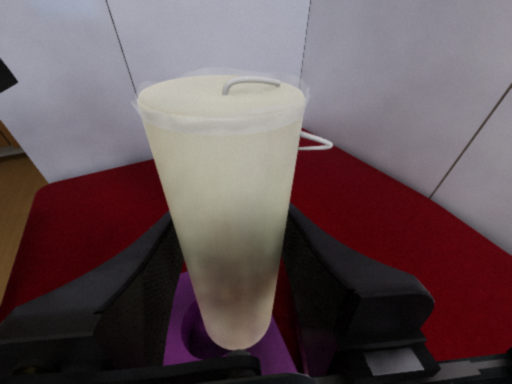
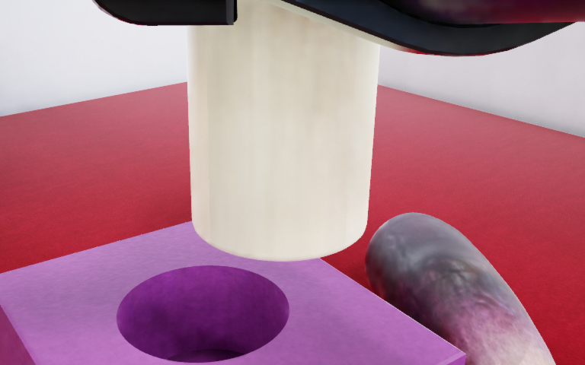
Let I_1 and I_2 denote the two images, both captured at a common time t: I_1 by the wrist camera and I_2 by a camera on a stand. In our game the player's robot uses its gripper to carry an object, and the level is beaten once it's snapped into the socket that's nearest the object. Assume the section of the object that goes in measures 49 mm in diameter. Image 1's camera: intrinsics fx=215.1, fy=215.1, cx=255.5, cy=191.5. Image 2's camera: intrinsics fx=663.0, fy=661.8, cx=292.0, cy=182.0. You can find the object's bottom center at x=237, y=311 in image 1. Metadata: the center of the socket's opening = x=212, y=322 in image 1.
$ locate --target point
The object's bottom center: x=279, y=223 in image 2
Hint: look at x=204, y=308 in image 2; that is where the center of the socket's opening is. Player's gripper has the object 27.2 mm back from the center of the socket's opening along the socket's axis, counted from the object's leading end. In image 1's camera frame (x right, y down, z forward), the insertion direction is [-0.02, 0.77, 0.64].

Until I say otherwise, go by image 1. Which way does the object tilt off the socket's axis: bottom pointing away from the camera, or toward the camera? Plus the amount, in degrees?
Toward, 1°
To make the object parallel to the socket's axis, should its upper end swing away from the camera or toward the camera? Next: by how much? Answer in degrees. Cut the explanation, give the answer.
Toward, 1°
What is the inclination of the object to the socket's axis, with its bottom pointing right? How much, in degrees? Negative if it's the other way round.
-1
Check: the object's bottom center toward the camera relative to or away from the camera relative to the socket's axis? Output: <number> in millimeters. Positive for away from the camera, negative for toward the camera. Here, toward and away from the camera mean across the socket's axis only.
-9
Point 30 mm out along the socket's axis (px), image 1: x=208, y=306
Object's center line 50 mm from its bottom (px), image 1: x=235, y=273
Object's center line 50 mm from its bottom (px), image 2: x=283, y=46
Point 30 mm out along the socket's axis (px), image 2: x=201, y=216
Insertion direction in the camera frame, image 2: [-0.03, 0.92, 0.39]
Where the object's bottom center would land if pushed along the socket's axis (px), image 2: x=277, y=304
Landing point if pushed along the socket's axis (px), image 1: x=238, y=325
